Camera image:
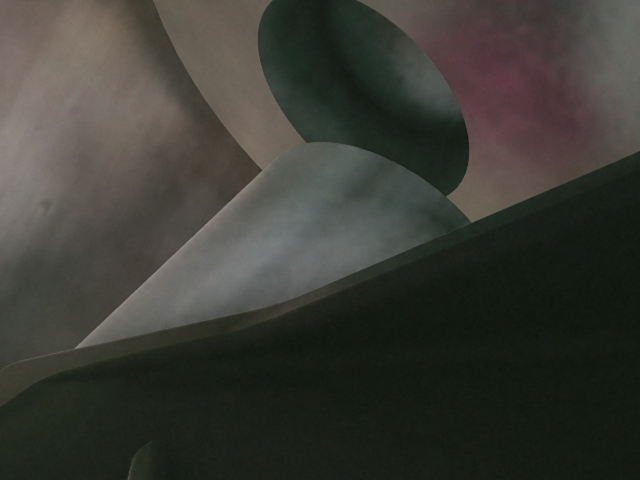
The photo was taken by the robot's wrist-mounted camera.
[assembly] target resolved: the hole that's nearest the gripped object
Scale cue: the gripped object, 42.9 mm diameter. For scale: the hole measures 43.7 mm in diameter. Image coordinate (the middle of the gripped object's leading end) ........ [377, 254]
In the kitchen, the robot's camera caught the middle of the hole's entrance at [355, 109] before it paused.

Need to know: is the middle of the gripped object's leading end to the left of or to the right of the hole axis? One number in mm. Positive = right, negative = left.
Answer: +18.3
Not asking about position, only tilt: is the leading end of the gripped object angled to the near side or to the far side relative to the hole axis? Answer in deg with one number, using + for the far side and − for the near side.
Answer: +10
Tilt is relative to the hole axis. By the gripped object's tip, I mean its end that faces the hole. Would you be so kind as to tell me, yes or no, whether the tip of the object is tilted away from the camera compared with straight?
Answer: Yes
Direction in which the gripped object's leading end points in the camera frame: [0.57, -0.65, 0.50]
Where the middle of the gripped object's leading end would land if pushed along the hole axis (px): [441, 174]
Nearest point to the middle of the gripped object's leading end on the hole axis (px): [286, 182]
